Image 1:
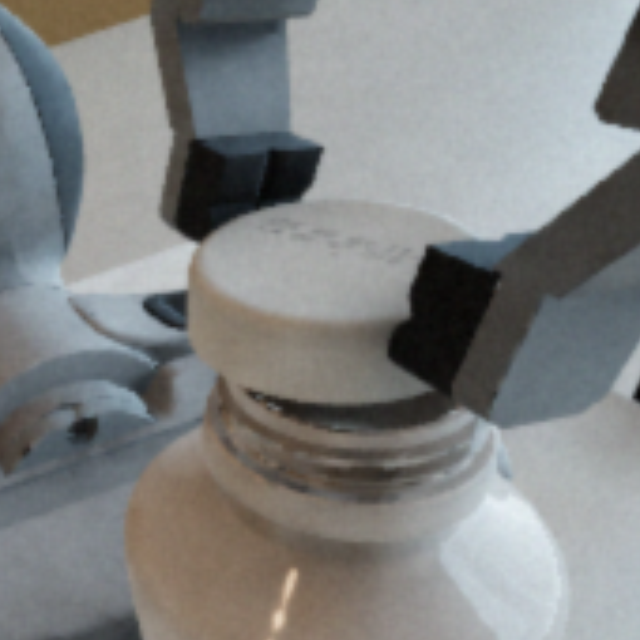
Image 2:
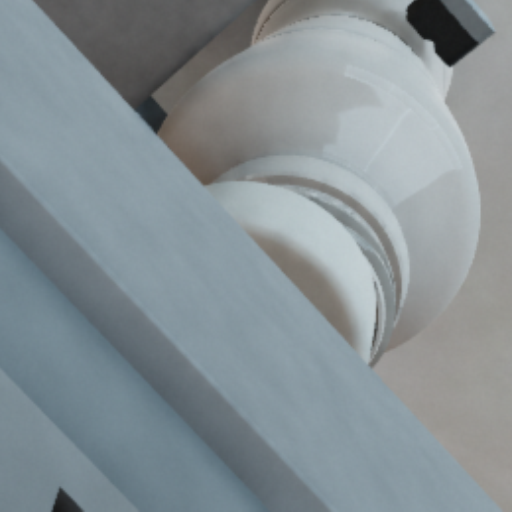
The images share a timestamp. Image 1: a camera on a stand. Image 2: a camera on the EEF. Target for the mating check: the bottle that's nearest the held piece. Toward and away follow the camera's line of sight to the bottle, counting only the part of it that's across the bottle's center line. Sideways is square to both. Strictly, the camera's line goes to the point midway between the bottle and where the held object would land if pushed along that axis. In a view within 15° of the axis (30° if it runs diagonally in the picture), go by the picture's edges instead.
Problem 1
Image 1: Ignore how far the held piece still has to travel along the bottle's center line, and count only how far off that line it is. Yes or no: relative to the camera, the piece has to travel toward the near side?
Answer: Yes

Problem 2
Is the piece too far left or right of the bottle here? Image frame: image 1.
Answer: left
